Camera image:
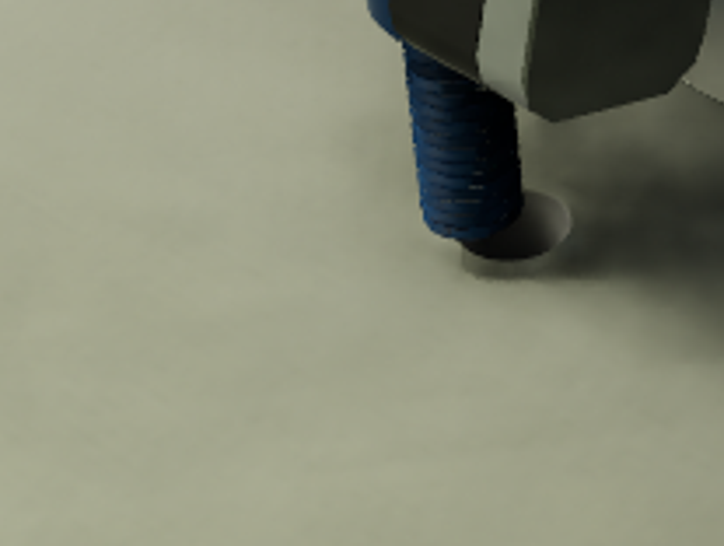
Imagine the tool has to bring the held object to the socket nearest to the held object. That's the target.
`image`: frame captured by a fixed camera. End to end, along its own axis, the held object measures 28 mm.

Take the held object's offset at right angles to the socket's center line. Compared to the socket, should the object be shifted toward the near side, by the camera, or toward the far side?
Toward the far side, 3.0 mm.
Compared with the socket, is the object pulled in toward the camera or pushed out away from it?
Pulled in
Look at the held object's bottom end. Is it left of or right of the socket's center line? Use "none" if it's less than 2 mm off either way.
Left
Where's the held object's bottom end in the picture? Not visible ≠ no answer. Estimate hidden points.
[472, 208]
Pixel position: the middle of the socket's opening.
[513, 223]
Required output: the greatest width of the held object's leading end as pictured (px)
104
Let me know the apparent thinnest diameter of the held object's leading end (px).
64
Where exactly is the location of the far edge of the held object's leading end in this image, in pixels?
[469, 177]
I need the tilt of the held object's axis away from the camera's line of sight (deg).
52
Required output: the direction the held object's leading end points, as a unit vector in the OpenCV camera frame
[0.14, 0.77, 0.62]
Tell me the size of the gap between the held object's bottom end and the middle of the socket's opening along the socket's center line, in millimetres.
4.3
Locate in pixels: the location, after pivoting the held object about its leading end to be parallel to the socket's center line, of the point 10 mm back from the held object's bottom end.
[461, 106]
